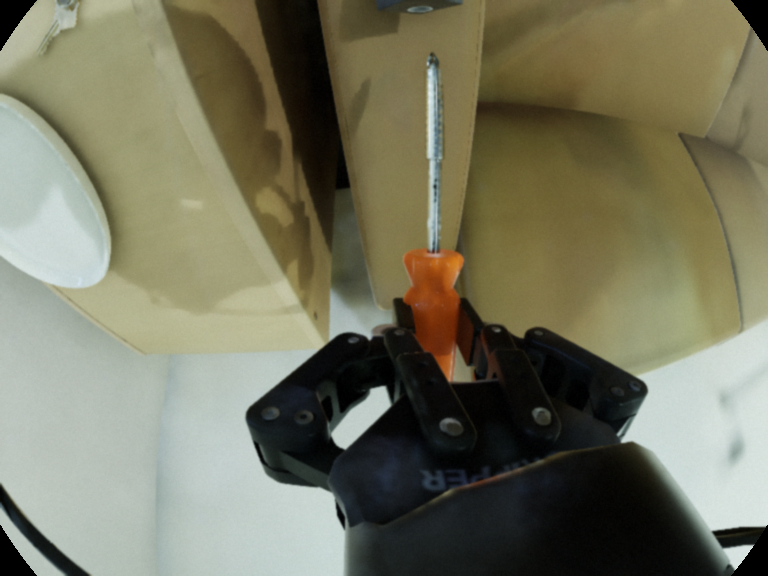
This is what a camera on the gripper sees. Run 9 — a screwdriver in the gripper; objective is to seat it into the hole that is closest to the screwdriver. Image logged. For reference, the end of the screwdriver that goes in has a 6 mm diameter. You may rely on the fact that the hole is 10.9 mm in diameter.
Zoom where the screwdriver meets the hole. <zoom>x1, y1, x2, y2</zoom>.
<zoom>350, 0, 500, 150</zoom>
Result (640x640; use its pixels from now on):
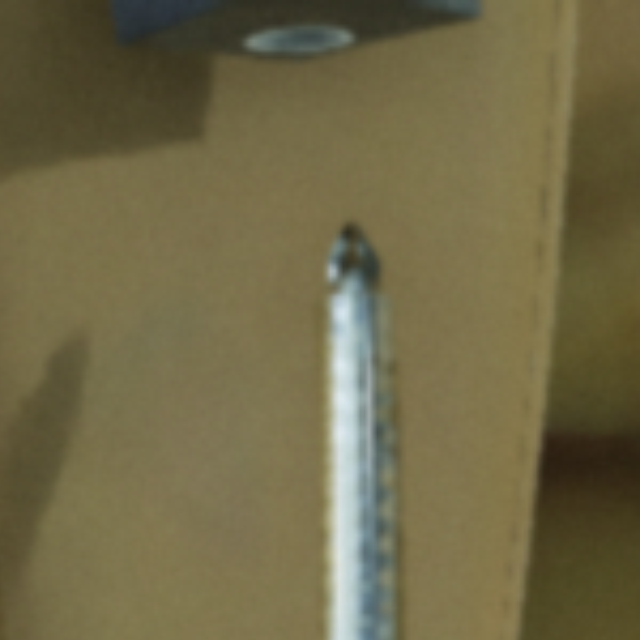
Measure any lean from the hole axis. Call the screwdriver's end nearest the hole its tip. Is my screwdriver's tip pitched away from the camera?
Yes.
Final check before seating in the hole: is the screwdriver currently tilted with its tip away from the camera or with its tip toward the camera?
It is tilted with its tip 20° away from the camera.
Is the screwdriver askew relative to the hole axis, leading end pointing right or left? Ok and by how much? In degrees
Right, 3°
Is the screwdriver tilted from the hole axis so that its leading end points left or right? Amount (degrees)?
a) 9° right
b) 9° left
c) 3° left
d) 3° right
d
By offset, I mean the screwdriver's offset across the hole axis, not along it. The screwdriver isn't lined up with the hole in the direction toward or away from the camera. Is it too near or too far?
Too near
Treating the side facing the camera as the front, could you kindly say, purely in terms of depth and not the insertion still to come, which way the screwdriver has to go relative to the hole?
Toward the back
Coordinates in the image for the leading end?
(352, 223)
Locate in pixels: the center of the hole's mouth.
(299, 40)
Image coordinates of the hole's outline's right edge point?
(344, 37)
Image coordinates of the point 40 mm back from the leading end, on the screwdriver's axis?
(361, 530)
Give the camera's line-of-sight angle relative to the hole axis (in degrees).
76°
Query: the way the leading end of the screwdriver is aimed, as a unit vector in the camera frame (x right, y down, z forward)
[-0.01, -0.96, -0.29]
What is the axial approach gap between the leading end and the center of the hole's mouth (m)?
0.026 m
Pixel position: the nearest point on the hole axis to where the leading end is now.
(321, 231)
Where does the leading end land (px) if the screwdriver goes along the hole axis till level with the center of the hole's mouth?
(329, 23)
